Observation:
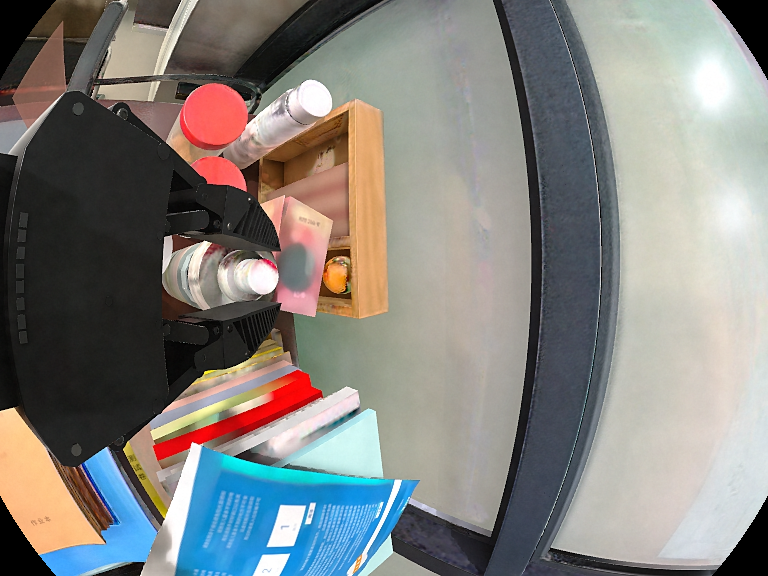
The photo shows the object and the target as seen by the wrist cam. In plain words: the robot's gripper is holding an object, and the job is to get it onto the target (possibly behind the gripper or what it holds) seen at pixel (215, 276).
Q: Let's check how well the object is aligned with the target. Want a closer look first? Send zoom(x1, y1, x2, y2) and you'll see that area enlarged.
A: zoom(130, 190, 290, 350)
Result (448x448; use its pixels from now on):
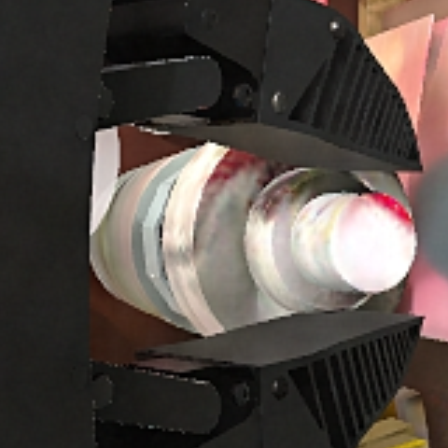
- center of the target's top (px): (240,240)
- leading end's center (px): (274,240)
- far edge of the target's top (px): (320,243)
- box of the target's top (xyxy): [154, 149, 320, 332]
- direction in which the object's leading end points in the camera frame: [-0.78, -0.04, 0.62]
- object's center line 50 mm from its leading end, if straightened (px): (356,242)
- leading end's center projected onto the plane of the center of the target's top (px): (229,238)
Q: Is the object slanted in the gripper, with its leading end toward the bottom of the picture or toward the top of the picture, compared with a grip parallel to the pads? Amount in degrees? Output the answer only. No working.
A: 0 deg
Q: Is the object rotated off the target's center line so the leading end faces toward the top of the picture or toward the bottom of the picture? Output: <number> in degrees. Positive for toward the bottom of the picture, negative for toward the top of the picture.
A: 0
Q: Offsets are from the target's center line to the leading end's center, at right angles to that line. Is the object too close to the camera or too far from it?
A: Too close
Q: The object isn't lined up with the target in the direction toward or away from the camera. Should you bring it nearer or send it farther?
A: Farther
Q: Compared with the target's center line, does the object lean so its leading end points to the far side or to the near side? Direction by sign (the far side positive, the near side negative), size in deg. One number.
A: -2
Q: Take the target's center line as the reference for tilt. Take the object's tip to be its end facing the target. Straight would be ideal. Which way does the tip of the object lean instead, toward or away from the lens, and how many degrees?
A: Toward the lens, 2°
